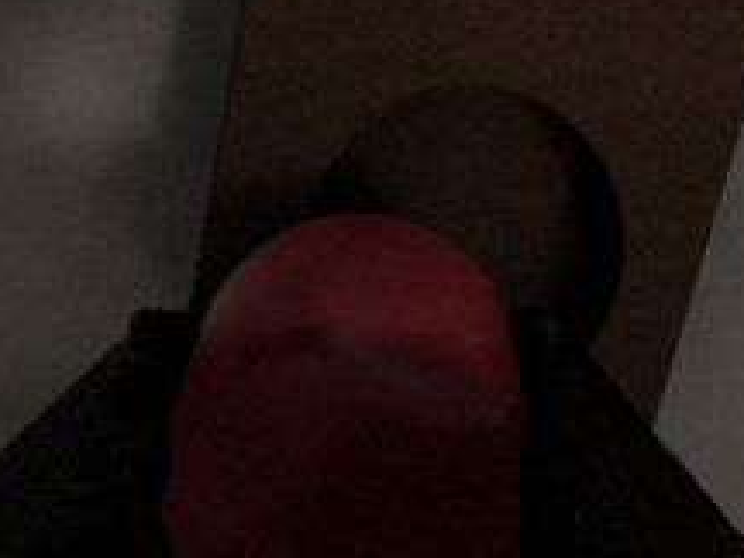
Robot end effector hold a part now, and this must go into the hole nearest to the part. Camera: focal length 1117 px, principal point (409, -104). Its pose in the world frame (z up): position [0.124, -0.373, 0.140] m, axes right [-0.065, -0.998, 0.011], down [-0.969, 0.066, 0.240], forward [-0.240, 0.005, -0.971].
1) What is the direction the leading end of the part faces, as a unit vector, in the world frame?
[-0.02, -0.01, -1.00]

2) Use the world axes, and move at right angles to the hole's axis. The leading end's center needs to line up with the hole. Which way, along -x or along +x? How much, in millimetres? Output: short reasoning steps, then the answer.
Move right ≈ 9.7 mm, along [-0.05, -1.00, 0.00]
Move to the far side ≈ -5.9 mm, along [-1.00, 0.05, 0.00]
x: 9.7 × -0.05 + -5.9 × -1.0 = 5.4 mm
So: +x, 5.4 mm

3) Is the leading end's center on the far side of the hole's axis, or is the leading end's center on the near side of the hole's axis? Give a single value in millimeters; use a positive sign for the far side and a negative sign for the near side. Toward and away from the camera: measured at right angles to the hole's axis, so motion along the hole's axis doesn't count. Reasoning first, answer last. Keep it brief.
Leading end at (352, 399), hole at (460, 267)
Gap along the axis ≈ 10.0 mm
Pushed straight in, it lands at (356, 326)
Its miss has a component of 56.8 px to the far side
Scale that way ≈ 9.59 px/mm
Offset = 56.8 / 9.59 = 5.9 mm
So: 5.9

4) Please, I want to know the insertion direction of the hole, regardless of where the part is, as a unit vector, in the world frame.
[0.00, 0.00, -1.00]

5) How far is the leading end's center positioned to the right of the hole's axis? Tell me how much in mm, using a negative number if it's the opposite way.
-9.7

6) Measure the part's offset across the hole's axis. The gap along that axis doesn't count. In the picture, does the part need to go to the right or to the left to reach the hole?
It needs to go to the right.
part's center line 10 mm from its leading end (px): (345, 487)
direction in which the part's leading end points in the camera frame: [0.00, -0.23, 0.97]
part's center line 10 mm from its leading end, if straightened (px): (347, 489)
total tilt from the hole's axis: 1°
